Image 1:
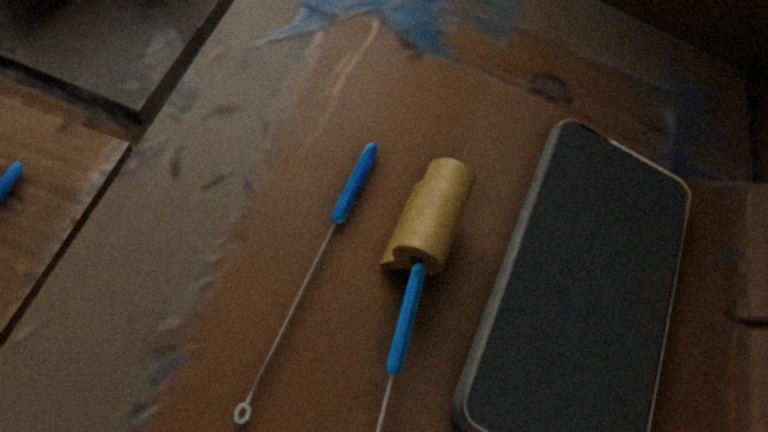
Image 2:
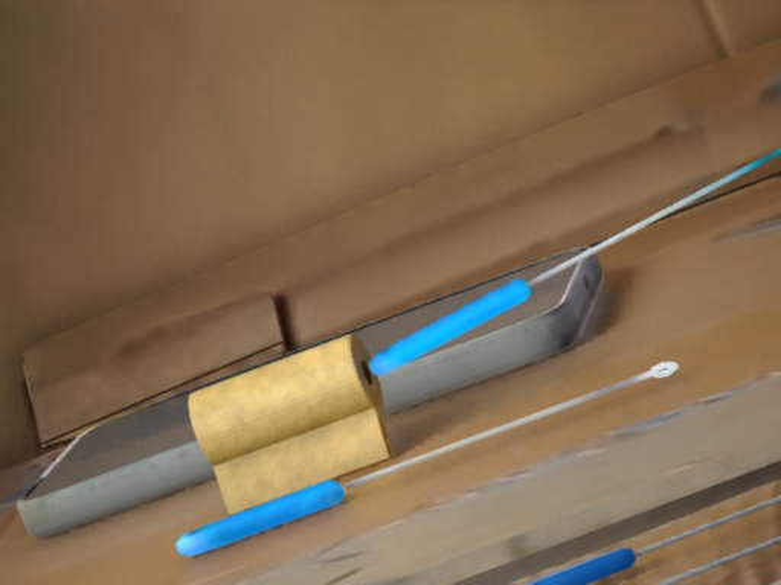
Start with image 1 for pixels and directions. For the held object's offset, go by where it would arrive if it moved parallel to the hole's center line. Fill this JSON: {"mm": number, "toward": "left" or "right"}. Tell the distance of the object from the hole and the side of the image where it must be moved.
{"mm": 1.9, "toward": "left"}

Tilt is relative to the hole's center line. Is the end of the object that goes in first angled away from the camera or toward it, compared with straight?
away

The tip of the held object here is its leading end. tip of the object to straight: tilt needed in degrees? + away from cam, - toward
-6°

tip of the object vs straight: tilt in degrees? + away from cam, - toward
+6°

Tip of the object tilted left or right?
Left

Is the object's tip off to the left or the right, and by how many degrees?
The left, 7°
